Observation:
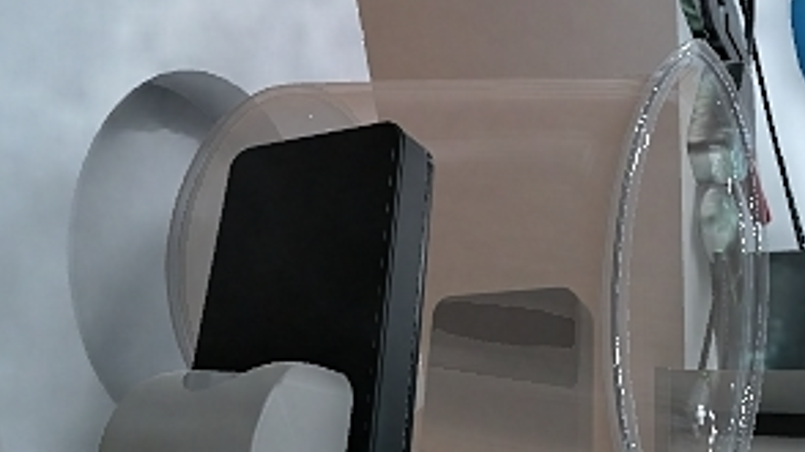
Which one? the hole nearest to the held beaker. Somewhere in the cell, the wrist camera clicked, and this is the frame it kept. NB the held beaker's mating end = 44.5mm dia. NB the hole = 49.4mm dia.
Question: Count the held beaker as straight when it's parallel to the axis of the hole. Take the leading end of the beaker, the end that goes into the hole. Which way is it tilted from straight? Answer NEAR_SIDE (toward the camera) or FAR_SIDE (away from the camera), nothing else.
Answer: FAR_SIDE
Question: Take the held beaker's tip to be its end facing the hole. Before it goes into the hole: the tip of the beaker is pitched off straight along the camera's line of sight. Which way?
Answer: Away from the lens
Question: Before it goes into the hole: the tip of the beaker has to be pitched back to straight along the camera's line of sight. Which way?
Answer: Toward the lens
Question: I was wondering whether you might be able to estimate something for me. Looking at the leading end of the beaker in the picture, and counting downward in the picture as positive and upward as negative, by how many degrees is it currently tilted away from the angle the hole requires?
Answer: -7°
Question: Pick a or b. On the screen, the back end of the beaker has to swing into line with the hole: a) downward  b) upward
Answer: b
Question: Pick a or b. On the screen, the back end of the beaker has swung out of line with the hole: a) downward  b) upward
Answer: a
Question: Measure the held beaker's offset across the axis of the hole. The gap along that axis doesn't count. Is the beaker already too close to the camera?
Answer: No
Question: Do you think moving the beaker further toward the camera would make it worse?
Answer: No
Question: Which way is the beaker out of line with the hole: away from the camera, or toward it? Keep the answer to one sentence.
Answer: It is out of line away from the camera.
